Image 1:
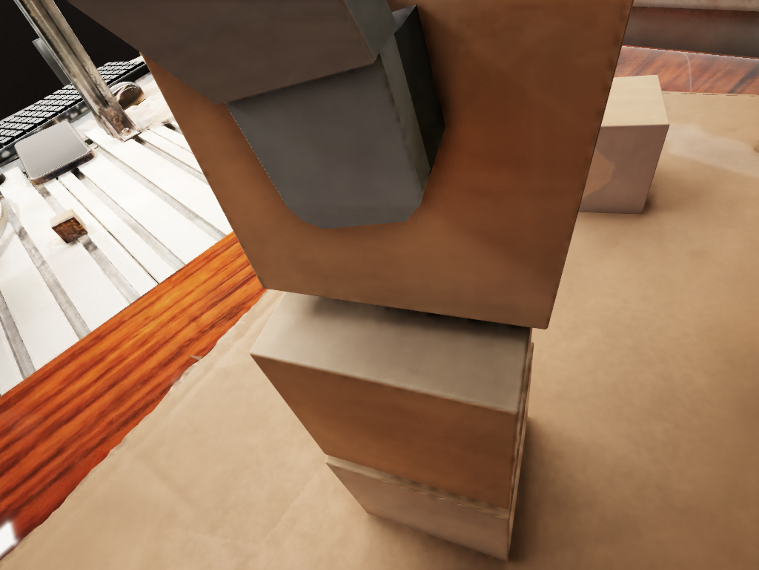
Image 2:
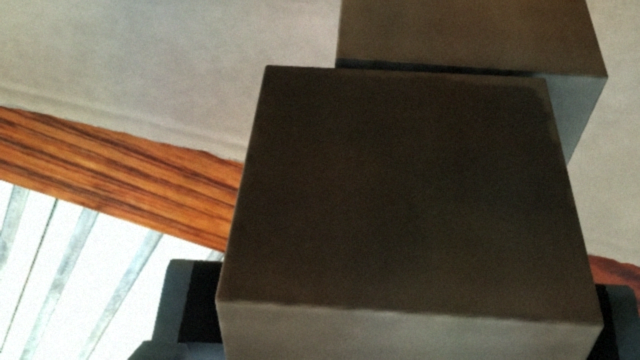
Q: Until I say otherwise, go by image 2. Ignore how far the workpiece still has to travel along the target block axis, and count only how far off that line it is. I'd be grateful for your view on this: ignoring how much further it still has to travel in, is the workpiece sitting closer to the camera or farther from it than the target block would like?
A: closer
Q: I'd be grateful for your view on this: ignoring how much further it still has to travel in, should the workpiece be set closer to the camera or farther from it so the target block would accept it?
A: farther
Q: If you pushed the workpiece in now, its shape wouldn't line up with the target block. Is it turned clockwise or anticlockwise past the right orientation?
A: It's turned anticlockwise past it.
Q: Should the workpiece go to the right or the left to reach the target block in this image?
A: The right
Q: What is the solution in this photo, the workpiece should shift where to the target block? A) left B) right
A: B
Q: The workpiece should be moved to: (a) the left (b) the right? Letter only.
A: b
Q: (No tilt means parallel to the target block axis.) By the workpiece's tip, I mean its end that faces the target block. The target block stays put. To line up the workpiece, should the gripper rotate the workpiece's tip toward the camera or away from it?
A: Rotate the tip 4° toward the camera.
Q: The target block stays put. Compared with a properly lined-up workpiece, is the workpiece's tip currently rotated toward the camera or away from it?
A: The tip is rotated 4° away from the camera.
